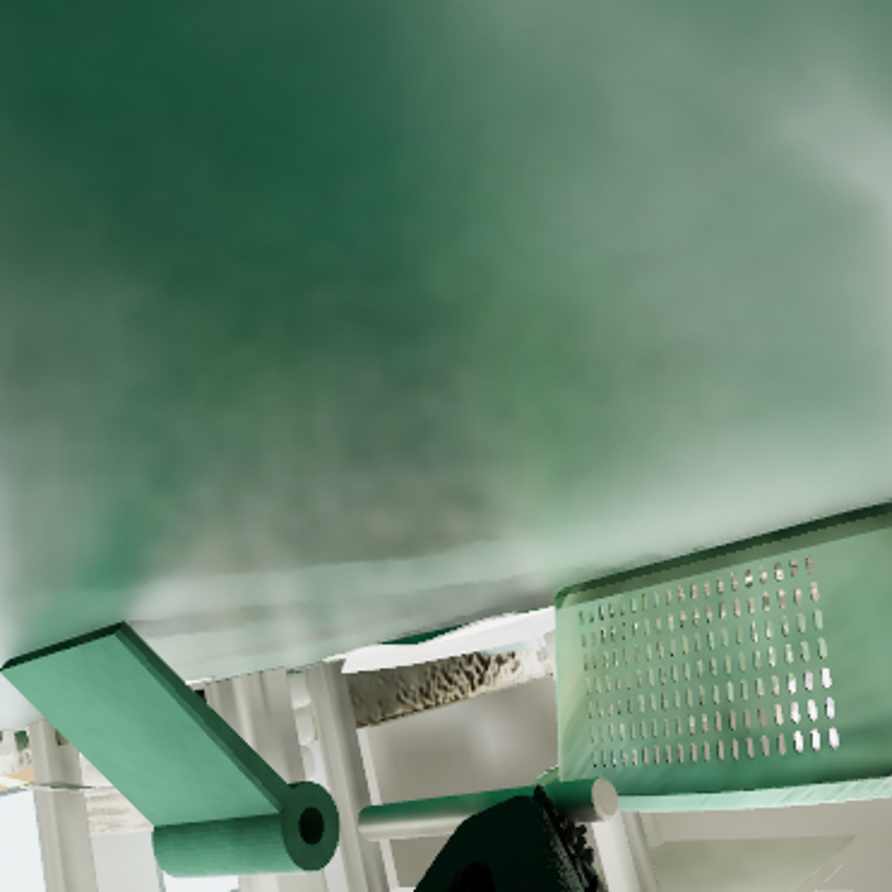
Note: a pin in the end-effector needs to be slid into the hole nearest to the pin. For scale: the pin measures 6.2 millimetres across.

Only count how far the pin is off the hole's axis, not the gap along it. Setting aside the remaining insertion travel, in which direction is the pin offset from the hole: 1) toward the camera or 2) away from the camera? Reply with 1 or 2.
2
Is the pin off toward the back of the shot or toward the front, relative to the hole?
Toward the back
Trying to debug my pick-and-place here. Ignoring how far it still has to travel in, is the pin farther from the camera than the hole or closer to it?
Farther
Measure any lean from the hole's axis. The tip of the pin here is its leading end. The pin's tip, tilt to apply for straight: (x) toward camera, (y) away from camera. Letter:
x
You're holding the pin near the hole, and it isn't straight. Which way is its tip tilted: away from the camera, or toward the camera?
away
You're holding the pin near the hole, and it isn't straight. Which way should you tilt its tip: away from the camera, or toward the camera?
toward
